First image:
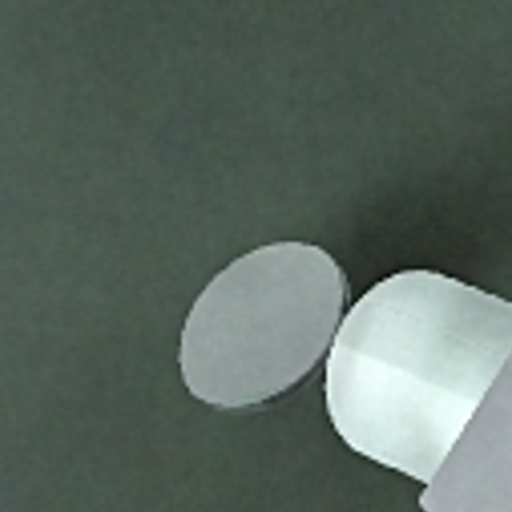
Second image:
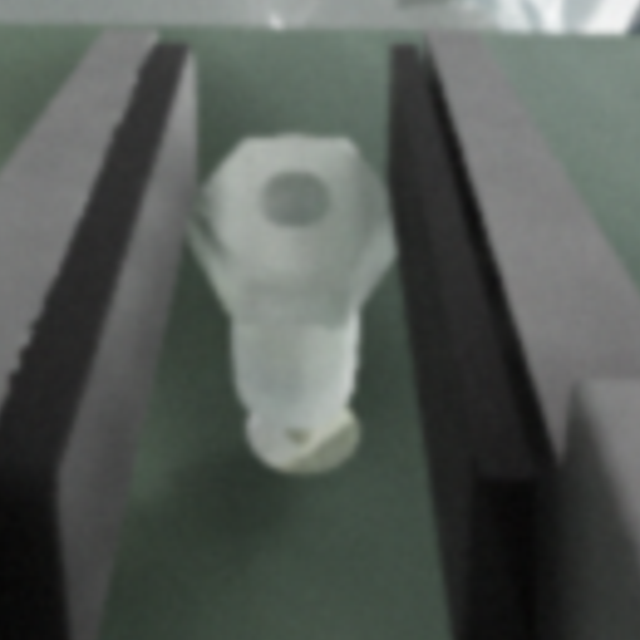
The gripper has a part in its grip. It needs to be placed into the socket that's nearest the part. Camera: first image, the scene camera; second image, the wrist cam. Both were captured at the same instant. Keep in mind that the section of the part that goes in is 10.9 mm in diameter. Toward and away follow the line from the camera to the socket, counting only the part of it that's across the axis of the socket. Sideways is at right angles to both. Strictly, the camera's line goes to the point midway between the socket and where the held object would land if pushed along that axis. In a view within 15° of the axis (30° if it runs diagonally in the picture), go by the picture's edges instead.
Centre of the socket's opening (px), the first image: (265, 328)
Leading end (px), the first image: (396, 362)
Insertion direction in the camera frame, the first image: [-0.46, -0.47, 0.75]
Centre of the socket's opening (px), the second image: (303, 426)
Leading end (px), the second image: (294, 377)
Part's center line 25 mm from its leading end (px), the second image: (294, 198)
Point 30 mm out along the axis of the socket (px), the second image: (304, 173)
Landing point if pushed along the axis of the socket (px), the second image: (294, 457)
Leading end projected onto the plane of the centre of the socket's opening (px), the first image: (306, 277)
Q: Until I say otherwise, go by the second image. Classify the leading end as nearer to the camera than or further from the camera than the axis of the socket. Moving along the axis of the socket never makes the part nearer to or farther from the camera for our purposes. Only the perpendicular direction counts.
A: Nearer
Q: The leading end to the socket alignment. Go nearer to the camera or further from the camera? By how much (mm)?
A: Further, 3.7 mm
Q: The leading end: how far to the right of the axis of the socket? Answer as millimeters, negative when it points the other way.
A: -0.9
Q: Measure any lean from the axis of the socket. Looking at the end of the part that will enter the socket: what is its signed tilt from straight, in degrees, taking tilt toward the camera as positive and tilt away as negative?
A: -14°
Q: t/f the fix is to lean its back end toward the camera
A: false
